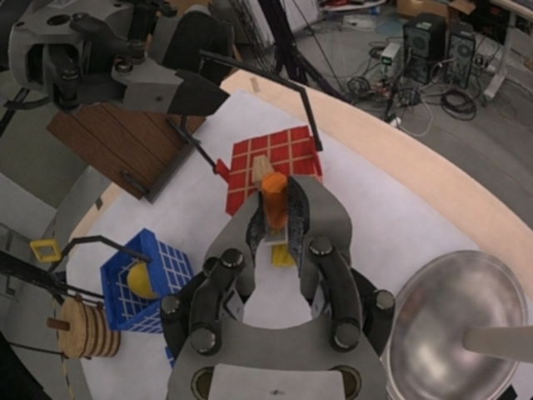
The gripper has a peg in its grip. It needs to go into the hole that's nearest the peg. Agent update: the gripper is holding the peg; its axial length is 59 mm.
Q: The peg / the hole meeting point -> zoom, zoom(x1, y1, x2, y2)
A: zoom(210, 180, 310, 280)
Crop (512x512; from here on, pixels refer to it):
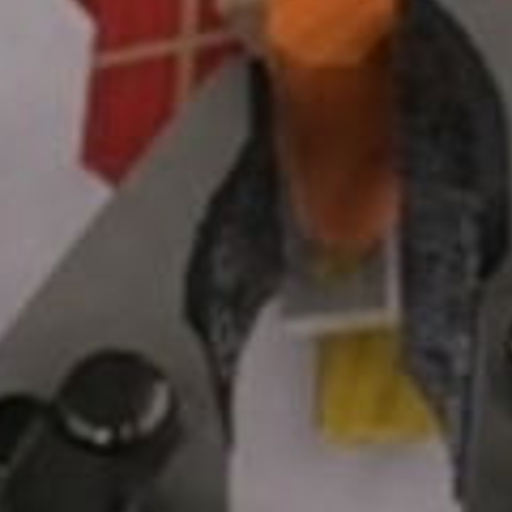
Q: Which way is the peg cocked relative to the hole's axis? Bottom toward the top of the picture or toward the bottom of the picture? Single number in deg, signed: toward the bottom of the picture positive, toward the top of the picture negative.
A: 0.5
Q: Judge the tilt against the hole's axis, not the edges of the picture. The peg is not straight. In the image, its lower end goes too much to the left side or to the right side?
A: left
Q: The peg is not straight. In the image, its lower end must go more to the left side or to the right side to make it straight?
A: right
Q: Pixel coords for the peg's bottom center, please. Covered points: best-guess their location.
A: (350, 250)
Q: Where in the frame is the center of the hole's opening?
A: (332, 255)
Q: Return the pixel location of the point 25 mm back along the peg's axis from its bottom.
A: (343, 168)
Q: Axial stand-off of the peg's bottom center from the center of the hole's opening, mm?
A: 1.2 mm
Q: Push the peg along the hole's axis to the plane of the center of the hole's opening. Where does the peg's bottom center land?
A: (353, 253)
